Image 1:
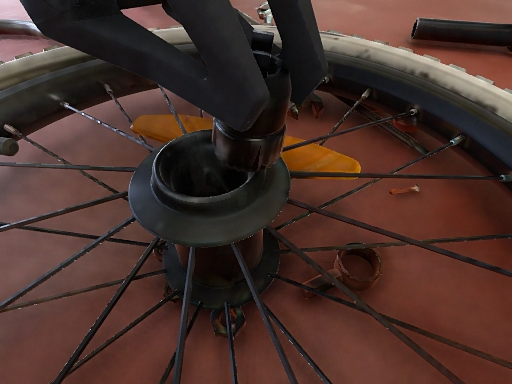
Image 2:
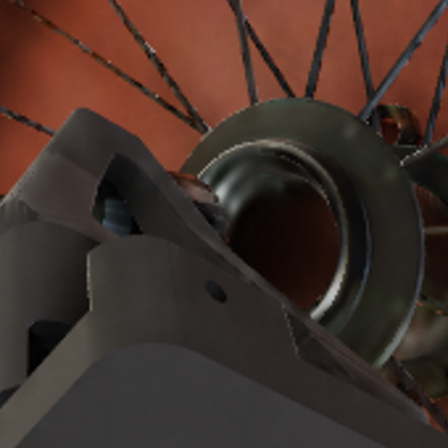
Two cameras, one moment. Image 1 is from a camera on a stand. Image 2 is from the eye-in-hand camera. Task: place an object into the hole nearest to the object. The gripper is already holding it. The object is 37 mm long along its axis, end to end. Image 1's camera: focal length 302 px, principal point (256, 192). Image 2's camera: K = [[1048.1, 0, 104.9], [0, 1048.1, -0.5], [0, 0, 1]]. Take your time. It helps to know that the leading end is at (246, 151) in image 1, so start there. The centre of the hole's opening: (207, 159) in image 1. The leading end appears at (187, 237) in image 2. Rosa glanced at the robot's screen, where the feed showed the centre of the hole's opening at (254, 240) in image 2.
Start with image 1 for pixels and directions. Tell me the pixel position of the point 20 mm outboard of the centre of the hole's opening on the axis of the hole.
(200, 109)
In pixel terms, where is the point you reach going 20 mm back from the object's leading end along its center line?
(253, 100)
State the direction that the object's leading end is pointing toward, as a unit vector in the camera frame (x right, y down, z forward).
[-0.13, 0.67, 0.73]
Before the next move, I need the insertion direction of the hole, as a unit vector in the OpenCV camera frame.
[0.00, 0.68, 0.73]
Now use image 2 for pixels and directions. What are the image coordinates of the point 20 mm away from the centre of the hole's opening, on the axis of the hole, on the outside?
(193, 228)
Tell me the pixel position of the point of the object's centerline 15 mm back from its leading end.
(133, 227)
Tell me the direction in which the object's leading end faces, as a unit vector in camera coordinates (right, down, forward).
[0.73, 0.27, 0.63]
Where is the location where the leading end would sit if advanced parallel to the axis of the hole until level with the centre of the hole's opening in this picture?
(195, 238)
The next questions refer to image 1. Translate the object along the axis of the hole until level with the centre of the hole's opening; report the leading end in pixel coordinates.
(246, 158)
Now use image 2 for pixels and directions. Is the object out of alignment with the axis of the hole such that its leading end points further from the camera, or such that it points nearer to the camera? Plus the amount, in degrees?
nearer, 7.4°
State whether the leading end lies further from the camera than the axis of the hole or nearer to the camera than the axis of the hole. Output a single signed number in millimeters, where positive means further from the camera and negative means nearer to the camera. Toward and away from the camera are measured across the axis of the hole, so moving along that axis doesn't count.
13.4
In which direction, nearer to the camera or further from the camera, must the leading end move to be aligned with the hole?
nearer
